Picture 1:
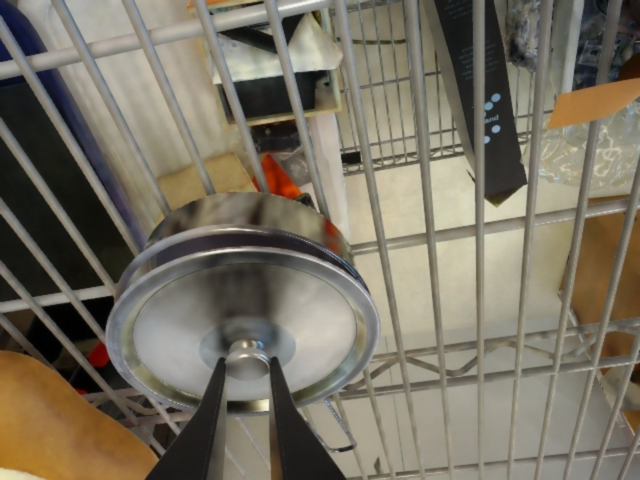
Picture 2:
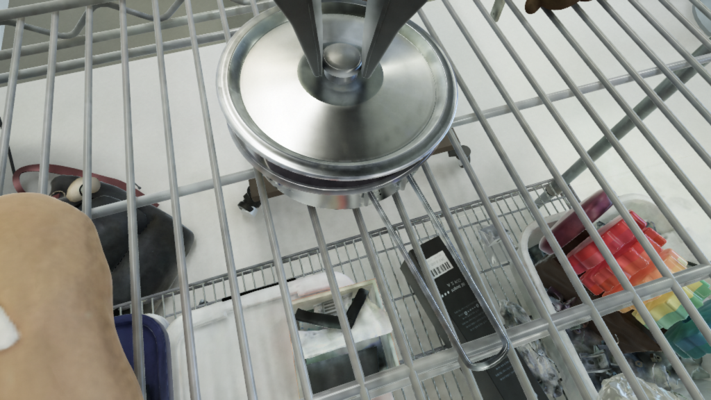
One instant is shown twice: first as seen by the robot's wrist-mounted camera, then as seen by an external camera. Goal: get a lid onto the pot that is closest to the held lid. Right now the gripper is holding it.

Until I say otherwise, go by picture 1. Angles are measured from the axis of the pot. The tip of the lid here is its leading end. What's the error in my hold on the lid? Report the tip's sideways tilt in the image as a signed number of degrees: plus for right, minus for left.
-5°
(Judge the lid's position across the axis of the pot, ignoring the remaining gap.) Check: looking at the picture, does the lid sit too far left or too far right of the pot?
Too far right
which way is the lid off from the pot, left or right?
right
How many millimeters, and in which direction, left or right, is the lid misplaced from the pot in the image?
1 mm, right
